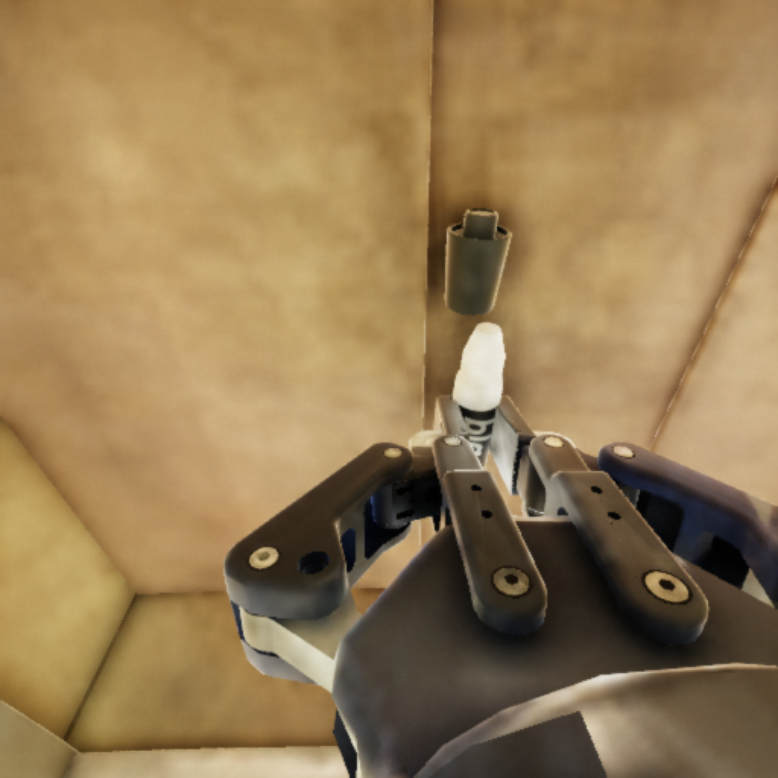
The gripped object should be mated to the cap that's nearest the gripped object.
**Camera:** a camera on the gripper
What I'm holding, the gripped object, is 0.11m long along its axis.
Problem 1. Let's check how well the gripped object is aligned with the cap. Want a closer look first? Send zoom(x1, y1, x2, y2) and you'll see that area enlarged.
zoom(350, 240, 550, 440)
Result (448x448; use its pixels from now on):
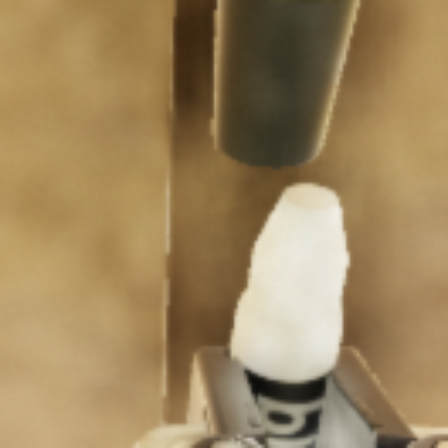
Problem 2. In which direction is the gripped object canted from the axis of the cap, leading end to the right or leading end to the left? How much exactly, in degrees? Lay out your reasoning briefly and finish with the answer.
Leading end at [310, 197]
30 mm back along its center line: [282, 355]
If it were straight, that would be at [282, 356]
The difference has a component of 0.4 px to the left
At about 6.11 px/mm, that's 0.4 / 6.11 = 0.1 mm
Its rear end leans asin(0.1 / 30) = 0° that way
Final answer: 0 degrees
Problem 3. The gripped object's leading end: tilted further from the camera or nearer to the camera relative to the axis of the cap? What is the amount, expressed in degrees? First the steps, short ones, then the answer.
Leading end at [310, 197]
30 mm back along its center line: [282, 355]
If it were straight, that would be at [282, 356]
The difference has a component of 0.9 px further from the camera
At about 3.6 px/mm, that's 0.9 / 3.6 = 0.2 mm
Its rear end leans asin(0.2 / 30) = 0° that way
Final answer: 0 degrees
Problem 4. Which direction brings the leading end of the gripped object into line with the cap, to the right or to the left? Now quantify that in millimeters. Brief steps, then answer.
Leading end at [310, 197], cap at [266, 142]
Gap along the axis ≈ 8.9 mm
Pushed straight in, it lands at [320, 142]
Its miss has a component of 53.2 px to the right
Scale that way ≈ 7.15 px/mm
Offset = 53.2 / 7.15 = 7.4 mm
Final answer: 7.4 mm left
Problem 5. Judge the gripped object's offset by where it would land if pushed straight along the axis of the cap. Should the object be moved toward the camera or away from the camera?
toward the camera
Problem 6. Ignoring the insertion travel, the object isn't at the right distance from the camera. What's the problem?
It's too far from the camera.
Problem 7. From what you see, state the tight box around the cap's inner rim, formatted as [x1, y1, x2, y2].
[214, 120, 319, 166]
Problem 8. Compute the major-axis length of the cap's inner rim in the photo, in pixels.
105
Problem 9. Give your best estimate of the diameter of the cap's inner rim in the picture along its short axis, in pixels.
44
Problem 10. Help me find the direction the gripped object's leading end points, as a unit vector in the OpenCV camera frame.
[0.02, -0.80, -0.61]
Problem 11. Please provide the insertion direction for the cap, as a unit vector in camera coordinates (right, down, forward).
[0.02, -0.80, -0.60]
